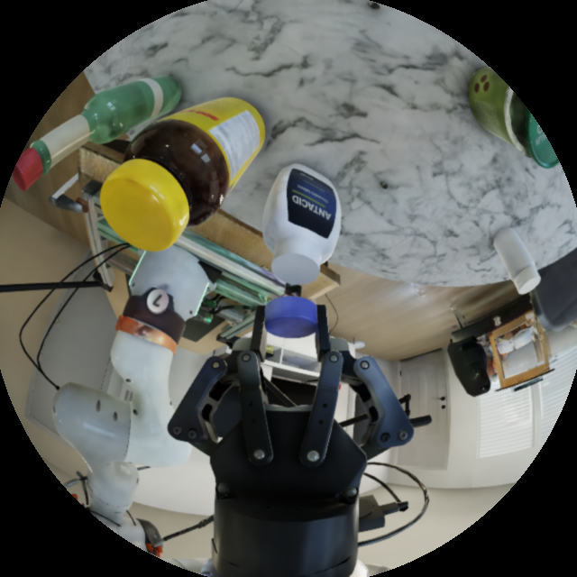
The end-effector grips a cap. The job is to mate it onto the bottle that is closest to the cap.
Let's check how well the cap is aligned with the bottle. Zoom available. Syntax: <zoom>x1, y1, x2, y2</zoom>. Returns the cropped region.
<zoom>230, 230, 340, 340</zoom>
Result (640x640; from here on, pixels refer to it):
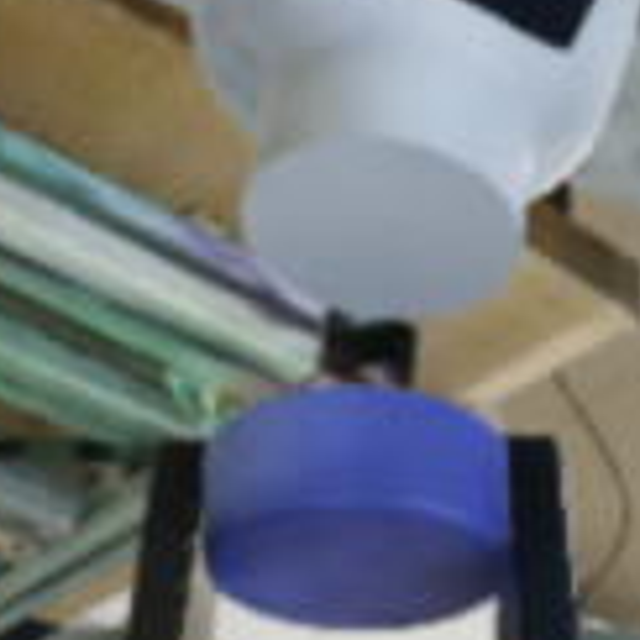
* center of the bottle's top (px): [380, 237]
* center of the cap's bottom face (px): [358, 468]
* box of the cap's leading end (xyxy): [204, 382, 512, 535]
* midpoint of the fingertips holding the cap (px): [359, 475]
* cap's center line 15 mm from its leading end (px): [356, 576]
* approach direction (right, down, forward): [0.12, -0.83, 0.54]
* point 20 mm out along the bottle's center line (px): [361, 375]
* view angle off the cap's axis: 61°
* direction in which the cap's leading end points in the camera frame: [0.02, -0.82, 0.57]
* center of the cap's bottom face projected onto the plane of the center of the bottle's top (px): [377, 326]
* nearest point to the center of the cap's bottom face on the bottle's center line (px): [359, 388]

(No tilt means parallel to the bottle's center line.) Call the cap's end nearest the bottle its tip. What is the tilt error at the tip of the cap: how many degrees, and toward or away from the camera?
2° away from the camera

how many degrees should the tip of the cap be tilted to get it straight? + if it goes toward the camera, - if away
+2°

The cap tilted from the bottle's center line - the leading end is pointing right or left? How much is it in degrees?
left, 6°

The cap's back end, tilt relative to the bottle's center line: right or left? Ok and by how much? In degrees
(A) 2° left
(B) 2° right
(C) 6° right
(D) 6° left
C

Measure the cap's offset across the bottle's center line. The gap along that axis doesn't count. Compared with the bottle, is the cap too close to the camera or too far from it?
Too far
